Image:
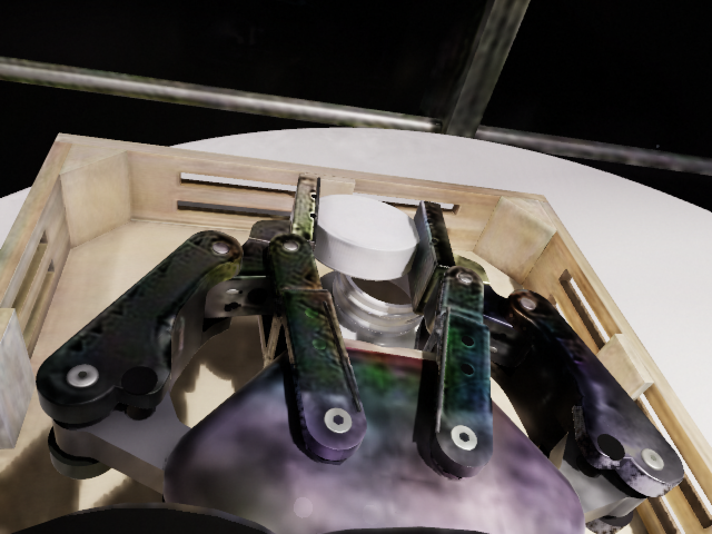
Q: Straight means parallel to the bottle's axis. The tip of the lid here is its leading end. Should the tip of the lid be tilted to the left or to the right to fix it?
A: The tip should be tilted to the left.
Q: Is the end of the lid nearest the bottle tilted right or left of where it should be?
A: right
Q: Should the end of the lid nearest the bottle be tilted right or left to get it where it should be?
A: left
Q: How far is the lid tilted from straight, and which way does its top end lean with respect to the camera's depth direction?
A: 11.1 degrees, top end away from the camera
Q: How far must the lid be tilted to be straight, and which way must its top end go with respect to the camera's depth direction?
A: 11.1 degrees, top end toward the camera
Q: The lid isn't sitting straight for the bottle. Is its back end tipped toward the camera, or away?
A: Away
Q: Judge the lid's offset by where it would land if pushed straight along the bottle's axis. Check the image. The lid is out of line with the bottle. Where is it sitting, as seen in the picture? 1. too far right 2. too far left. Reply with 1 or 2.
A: 2
